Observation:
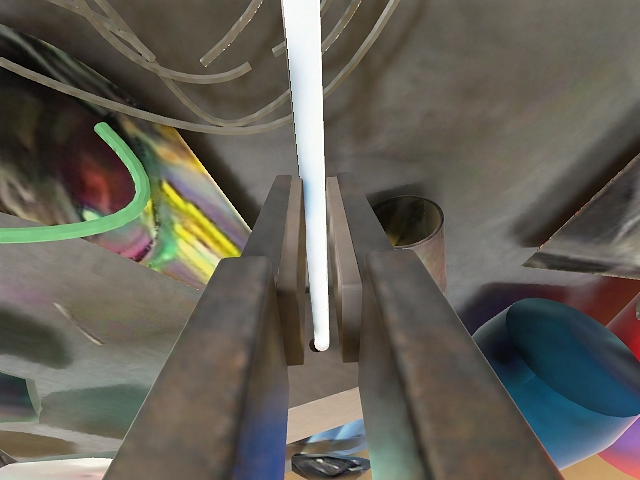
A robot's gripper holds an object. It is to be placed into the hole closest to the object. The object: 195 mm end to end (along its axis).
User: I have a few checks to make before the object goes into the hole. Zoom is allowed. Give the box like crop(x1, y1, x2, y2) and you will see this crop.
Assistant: crop(280, 280, 380, 380)
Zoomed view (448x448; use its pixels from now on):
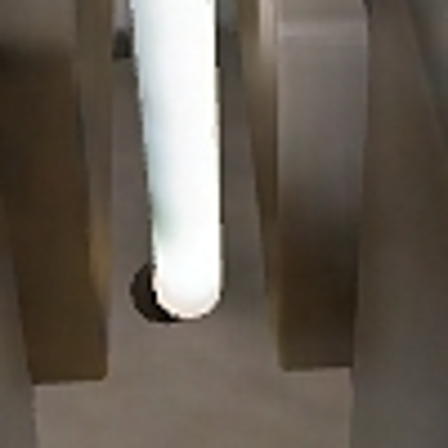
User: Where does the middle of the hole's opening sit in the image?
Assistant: (165, 290)
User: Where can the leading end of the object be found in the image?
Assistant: (188, 289)
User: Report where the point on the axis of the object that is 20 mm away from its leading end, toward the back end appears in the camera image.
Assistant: (182, 199)
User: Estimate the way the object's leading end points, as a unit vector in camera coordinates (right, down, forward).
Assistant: [0.04, 0.73, 0.68]
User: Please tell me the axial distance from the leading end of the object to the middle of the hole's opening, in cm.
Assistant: 0.10 cm
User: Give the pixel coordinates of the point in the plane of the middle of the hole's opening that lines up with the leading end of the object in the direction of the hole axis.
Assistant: (188, 293)
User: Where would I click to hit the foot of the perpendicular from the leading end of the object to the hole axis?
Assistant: (165, 285)
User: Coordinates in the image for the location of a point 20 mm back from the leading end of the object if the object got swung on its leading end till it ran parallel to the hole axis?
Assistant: (186, 193)
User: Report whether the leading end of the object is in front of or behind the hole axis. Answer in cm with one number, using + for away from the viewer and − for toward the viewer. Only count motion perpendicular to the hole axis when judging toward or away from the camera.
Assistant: -0.05
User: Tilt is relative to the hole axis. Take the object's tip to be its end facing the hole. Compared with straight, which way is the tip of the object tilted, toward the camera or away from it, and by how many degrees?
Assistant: Away from the camera, 2°
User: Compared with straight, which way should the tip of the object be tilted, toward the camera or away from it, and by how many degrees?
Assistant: Toward the camera, 2°
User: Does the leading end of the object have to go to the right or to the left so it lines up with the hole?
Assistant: Left
